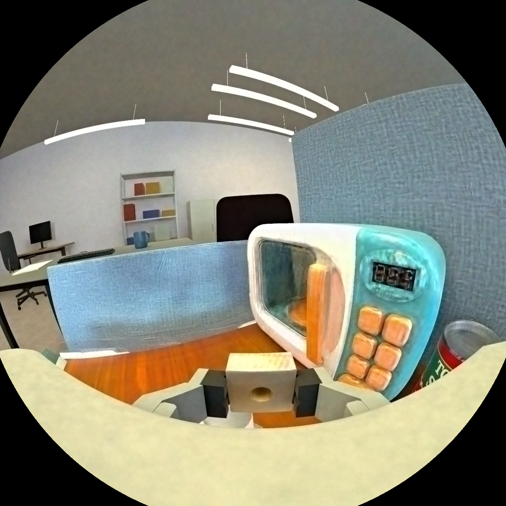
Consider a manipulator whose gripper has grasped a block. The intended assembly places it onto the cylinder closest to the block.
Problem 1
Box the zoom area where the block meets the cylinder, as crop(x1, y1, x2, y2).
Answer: crop(180, 296, 390, 506)
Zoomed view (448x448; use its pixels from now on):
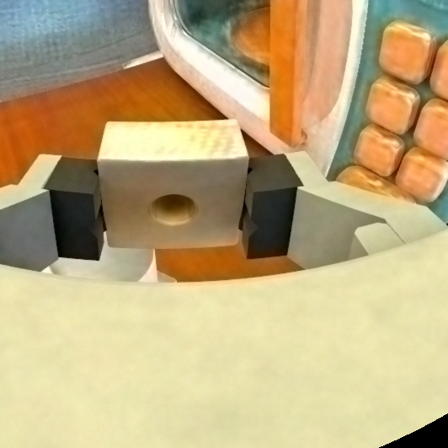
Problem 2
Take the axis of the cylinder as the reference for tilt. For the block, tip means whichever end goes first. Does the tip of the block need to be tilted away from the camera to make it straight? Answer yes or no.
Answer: yes
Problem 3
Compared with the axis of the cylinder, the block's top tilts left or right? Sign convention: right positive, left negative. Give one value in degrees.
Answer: 3
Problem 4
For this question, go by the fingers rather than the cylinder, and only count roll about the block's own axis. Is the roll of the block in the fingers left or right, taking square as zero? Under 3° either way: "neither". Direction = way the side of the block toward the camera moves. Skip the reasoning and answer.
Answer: neither
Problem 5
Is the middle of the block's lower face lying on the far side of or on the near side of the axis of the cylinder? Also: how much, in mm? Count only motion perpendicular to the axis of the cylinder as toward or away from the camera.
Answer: 4.2 mm to the near side
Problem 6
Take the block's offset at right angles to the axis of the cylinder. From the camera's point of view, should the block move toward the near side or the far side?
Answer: Toward the far side.
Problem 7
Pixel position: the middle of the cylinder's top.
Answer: [99, 250]
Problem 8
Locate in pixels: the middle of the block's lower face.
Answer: [172, 228]
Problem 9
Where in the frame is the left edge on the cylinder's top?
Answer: [45, 253]
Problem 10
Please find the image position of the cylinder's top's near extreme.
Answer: [104, 295]
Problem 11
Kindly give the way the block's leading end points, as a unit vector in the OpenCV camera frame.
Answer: [0.02, 1.00, 0.06]
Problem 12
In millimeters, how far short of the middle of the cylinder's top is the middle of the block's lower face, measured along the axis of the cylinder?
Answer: 13.8 mm
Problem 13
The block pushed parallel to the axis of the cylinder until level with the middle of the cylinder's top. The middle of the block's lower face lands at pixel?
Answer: [173, 253]
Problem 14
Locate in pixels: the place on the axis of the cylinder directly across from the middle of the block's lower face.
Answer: [92, 224]
